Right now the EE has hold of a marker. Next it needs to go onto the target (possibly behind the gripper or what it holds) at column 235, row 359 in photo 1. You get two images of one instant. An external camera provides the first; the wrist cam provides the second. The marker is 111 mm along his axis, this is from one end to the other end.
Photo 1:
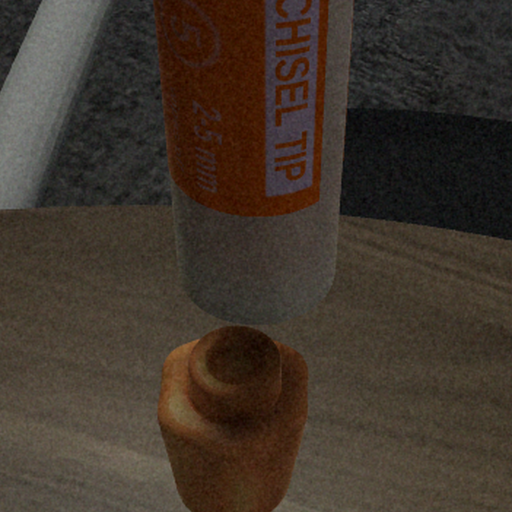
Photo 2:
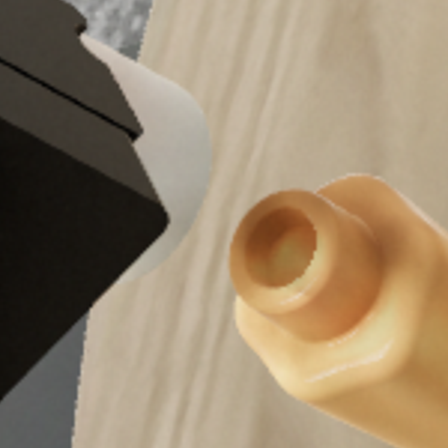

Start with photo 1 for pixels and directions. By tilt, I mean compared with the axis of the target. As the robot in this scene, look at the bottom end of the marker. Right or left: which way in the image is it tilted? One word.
right

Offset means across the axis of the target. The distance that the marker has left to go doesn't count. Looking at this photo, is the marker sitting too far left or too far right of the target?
It's sitting too far right.

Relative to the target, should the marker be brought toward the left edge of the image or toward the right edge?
It should be brought toward the left edge.

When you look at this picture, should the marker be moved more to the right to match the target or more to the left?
left

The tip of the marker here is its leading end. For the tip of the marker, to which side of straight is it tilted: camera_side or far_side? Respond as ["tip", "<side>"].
["tip", "camera_side"]

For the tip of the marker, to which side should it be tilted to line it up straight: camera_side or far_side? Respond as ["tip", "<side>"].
["tip", "far_side"]

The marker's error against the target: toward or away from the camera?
Away
